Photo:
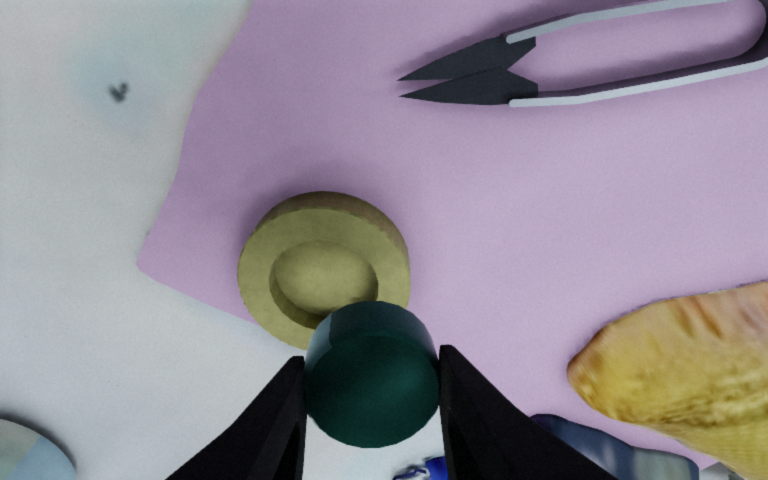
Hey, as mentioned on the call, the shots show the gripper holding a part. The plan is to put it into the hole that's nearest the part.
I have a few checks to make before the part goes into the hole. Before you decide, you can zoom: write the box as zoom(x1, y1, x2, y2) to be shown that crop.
zoom(160, 70, 540, 450)
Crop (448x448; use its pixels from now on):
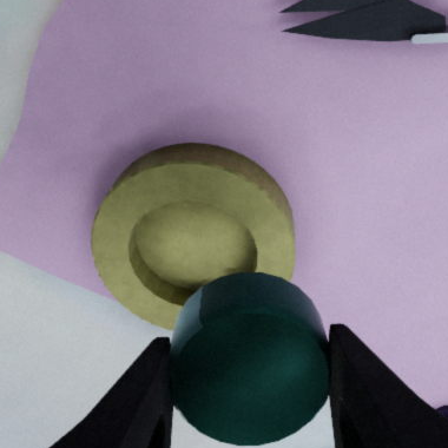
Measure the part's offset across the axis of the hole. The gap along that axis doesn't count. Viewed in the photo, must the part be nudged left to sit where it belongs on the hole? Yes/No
Yes
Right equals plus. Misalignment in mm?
17.8 mm
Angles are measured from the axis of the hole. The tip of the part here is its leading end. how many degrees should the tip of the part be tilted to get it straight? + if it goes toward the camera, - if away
+10°
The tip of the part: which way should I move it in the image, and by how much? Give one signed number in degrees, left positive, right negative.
-3°
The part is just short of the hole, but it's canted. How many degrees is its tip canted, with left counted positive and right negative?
+3°
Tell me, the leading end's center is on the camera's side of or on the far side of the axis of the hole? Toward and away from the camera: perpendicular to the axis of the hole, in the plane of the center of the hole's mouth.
camera's side
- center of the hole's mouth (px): (192, 256)
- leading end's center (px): (248, 340)
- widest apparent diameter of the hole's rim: 131 px
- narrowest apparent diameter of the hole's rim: 108 px
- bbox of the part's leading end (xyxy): [172, 272, 324, 403]
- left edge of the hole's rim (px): (128, 244)
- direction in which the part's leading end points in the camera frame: [-0.05, -0.31, 0.95]
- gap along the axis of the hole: 3.81 cm
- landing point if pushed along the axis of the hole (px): (256, 249)
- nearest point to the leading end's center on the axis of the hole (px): (167, 347)
